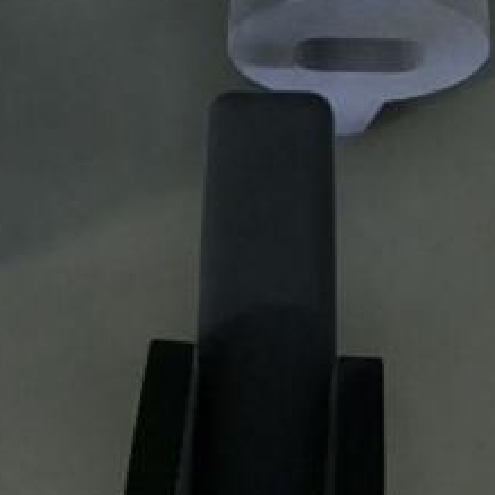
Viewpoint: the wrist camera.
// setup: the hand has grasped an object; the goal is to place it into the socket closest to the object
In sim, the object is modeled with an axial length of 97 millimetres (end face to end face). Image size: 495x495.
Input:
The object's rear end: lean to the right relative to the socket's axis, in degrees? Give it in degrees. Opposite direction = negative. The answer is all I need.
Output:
+1
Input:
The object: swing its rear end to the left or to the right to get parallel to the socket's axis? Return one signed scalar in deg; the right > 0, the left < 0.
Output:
-1
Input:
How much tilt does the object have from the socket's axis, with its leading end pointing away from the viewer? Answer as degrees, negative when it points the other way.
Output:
+4
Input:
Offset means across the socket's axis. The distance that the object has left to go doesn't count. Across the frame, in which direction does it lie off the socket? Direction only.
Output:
left
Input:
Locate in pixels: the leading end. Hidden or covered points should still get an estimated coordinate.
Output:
(270, 97)
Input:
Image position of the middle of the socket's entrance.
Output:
(359, 56)
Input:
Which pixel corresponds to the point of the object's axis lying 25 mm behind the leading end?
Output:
(268, 223)
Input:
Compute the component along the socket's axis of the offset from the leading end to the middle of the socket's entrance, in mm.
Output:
9
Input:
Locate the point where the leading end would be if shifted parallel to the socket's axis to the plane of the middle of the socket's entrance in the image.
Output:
(272, 53)
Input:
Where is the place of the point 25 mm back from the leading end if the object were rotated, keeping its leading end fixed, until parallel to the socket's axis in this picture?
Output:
(265, 225)
